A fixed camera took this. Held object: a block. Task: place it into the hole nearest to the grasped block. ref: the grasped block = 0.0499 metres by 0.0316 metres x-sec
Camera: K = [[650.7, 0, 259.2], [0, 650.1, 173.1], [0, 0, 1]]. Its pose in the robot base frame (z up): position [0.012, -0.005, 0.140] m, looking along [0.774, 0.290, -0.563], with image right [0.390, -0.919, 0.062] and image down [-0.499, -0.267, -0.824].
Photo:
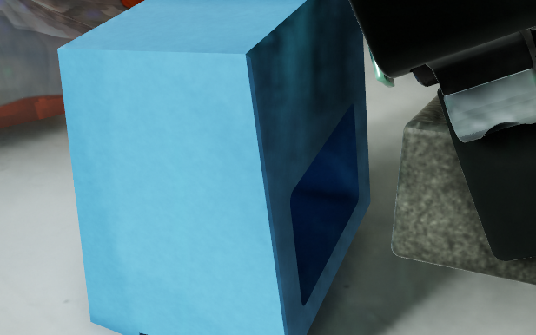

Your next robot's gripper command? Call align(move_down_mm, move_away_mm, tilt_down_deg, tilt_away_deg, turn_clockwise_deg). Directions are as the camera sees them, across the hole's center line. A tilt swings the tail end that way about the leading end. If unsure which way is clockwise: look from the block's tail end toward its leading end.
align(11.5, 1.4, -3, -1, -14)
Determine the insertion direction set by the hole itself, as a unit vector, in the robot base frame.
[0.00, 0.98, -0.20]
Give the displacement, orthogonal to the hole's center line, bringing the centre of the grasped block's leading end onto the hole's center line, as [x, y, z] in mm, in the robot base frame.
[-5.0, -2.1, -10.3]
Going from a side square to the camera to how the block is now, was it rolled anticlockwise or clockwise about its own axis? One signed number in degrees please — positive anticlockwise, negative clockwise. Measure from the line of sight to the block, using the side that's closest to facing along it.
17
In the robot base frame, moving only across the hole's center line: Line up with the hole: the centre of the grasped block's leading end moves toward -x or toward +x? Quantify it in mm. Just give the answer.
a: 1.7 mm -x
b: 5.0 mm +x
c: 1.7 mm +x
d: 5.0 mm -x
d
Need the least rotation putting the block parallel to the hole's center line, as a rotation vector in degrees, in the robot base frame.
[-3, 0, 1]
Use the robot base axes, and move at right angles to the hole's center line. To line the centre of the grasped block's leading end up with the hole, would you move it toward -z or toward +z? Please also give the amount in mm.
10.3 mm -z
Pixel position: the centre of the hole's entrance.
[329, 198]
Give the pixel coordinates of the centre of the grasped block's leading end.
[417, 162]
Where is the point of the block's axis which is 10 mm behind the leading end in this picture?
[458, 168]
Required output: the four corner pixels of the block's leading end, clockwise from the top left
[401, 122], [442, 85], [429, 191], [387, 256]
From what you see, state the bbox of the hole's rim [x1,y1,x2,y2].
[289, 100, 359, 310]
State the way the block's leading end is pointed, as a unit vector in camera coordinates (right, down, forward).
[-0.91, -0.16, 0.39]
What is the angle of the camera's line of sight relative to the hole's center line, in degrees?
73
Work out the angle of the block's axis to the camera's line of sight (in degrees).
81
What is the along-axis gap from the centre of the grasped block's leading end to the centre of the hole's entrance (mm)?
22.2
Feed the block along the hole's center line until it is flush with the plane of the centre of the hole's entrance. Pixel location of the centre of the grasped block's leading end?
[333, 154]
